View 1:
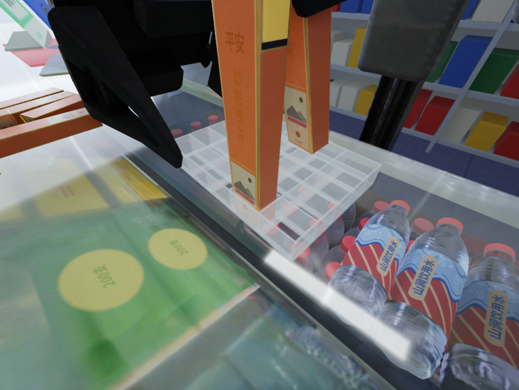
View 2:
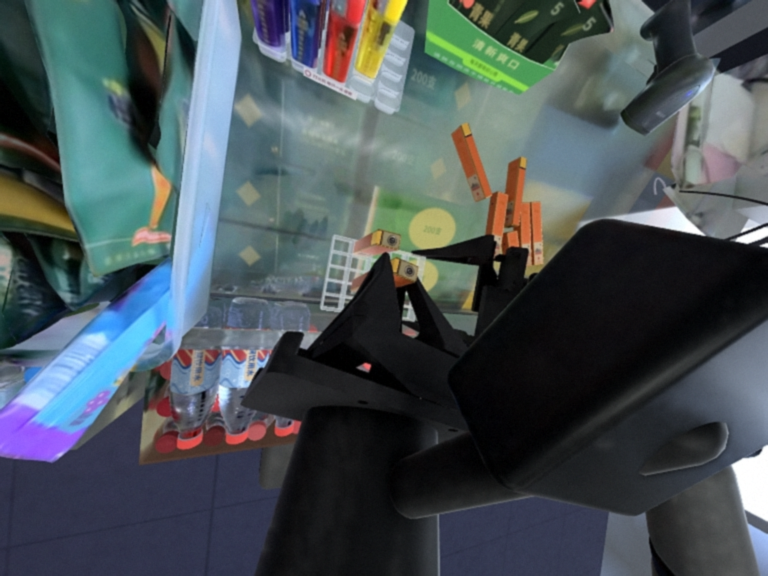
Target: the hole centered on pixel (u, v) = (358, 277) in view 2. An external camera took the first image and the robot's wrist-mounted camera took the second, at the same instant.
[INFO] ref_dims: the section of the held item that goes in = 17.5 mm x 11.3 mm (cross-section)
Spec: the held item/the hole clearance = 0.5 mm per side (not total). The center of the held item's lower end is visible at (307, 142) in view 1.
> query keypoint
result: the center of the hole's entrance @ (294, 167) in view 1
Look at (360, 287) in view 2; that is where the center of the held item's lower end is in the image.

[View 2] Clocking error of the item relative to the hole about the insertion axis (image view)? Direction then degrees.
CW 9 deg

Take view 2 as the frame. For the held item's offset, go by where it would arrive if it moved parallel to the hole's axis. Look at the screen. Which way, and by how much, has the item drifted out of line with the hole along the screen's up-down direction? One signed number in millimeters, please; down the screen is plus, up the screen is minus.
+9 mm

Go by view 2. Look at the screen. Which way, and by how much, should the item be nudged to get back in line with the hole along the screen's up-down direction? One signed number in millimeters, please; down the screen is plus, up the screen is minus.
-9 mm

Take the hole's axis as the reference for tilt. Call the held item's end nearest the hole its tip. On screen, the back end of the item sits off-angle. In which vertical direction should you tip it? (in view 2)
Down

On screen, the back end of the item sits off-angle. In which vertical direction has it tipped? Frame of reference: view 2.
Up
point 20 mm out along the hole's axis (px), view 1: (299, 130)
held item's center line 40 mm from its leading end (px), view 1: (302, 52)
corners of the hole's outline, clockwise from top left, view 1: (272, 164), (289, 154), (317, 169), (301, 181)
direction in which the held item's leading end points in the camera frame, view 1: [0.21, 0.64, 0.74]
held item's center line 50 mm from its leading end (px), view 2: (384, 278)
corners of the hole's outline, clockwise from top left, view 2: (350, 269), (368, 272), (366, 286), (347, 282)
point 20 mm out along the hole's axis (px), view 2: (363, 278)
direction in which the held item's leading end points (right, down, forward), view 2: [-0.44, 0.14, 0.89]
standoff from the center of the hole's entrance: 10 mm
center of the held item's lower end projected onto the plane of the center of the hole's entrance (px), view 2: (357, 287)
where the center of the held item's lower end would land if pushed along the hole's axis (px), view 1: (304, 159)
